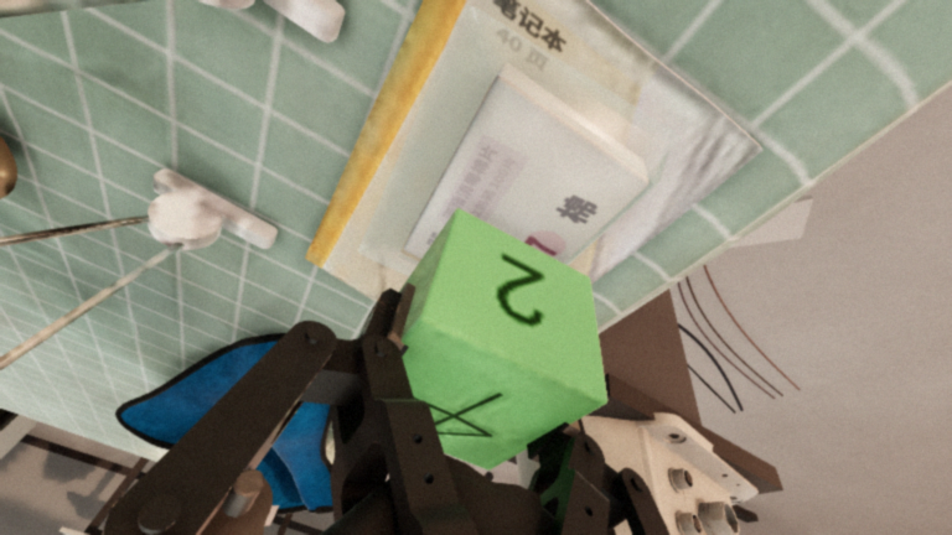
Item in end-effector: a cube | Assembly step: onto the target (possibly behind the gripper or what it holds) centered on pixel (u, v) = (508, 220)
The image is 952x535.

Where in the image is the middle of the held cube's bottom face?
(483, 291)
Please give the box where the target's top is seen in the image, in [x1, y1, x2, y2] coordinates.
[392, 61, 668, 315]
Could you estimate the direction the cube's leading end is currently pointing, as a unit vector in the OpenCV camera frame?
[0.13, -0.63, 0.77]
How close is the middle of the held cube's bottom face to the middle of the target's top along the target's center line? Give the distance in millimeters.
20.5 mm
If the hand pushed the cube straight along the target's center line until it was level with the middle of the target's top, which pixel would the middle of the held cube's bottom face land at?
(490, 262)
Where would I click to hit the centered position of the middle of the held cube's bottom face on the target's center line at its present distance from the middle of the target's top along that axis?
(503, 248)
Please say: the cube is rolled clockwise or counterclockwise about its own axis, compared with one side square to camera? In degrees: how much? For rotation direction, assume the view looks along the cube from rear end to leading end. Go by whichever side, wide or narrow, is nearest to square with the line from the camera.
clockwise, 25 degrees
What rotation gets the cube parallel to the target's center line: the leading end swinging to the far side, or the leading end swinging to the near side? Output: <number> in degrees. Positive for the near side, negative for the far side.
5
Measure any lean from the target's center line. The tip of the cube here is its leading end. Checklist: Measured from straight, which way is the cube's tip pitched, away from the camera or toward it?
The tip is pitched 5° away from the camera.
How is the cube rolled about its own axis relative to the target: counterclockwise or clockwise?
clockwise
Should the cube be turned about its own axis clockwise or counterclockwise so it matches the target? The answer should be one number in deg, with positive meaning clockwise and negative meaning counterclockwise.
-3
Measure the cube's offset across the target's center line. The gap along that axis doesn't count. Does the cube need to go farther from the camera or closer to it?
Closer to the camera, by 29.3 mm.
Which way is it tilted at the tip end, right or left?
left
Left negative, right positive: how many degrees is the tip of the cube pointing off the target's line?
-2°
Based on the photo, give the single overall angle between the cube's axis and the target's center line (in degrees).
5 degrees
